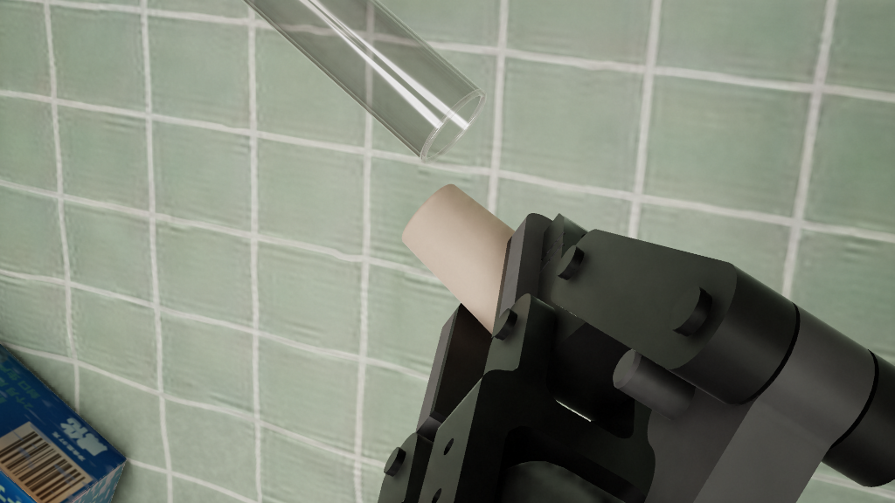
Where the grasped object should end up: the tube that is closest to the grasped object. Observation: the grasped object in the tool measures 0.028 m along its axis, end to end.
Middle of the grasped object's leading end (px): (426, 211)
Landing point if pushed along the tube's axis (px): (394, 182)
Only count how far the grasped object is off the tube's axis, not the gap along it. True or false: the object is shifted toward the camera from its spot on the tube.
True
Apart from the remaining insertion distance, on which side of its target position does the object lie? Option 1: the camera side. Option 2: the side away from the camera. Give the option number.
1
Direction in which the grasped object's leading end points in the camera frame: [-0.73, -0.66, 0.19]
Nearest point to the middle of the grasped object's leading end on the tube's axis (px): (487, 156)
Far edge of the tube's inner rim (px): (462, 136)
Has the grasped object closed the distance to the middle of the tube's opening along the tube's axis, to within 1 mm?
No
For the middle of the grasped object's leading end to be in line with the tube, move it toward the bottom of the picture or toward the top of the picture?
Up
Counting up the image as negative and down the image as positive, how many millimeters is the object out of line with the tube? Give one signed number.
+17 mm
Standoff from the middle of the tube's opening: 9 mm
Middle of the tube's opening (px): (456, 129)
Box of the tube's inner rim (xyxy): [427, 97, 483, 160]
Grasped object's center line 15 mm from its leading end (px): (482, 261)
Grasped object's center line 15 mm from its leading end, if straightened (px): (481, 261)
